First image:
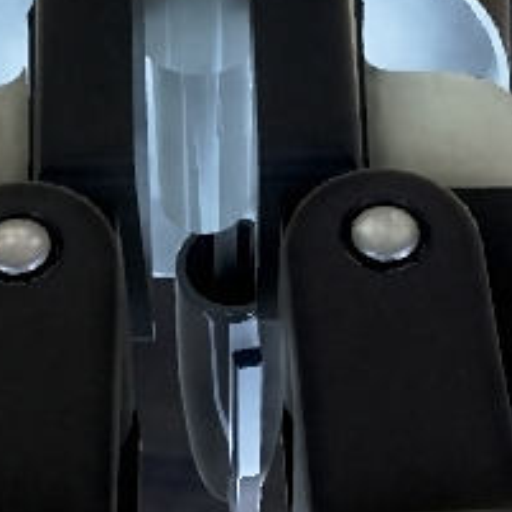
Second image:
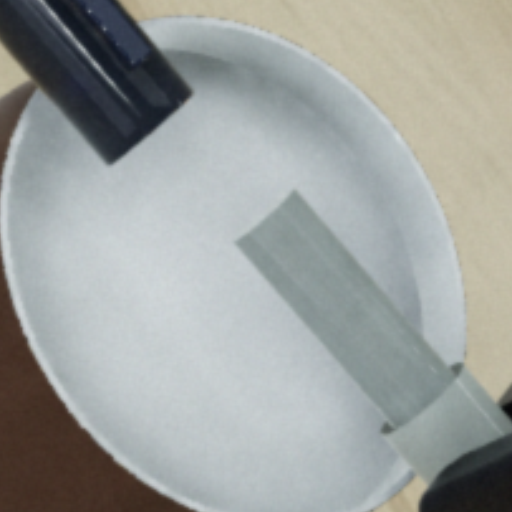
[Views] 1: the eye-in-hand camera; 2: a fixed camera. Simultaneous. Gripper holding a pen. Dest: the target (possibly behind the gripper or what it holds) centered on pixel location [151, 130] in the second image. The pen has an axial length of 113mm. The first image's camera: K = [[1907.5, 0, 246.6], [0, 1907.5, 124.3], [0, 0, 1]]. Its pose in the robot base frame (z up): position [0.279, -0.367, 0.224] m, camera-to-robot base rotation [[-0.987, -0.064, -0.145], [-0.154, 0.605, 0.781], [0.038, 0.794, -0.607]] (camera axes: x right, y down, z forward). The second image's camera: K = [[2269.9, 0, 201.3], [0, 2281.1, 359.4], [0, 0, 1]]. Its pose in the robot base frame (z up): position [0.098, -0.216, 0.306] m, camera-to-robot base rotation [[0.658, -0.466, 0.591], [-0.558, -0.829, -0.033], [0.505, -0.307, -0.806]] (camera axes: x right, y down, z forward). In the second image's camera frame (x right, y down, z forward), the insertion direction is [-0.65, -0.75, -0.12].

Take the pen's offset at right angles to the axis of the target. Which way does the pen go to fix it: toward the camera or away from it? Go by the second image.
Toward the camera, 0.7 mm.
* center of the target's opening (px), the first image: (233, 264)
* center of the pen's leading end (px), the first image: (204, 196)
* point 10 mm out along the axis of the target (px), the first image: (233, 210)
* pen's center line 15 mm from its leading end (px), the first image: (201, 103)
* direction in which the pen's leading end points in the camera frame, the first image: [0.00, 0.60, 0.80]
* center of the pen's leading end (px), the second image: (263, 214)
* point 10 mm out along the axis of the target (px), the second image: (212, 201)
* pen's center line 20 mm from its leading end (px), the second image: (382, 353)
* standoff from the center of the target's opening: 14.7 mm
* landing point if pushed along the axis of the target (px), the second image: (174, 110)
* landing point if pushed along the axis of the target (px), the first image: (206, 277)
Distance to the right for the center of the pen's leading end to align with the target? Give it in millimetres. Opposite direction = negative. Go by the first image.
+2.9
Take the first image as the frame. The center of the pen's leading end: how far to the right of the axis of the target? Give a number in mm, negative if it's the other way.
-2.9
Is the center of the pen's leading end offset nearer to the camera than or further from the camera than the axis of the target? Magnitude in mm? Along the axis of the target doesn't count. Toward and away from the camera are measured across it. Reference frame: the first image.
1.6 mm nearer
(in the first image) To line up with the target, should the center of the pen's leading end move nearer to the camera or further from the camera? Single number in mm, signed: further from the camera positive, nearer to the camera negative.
+1.6
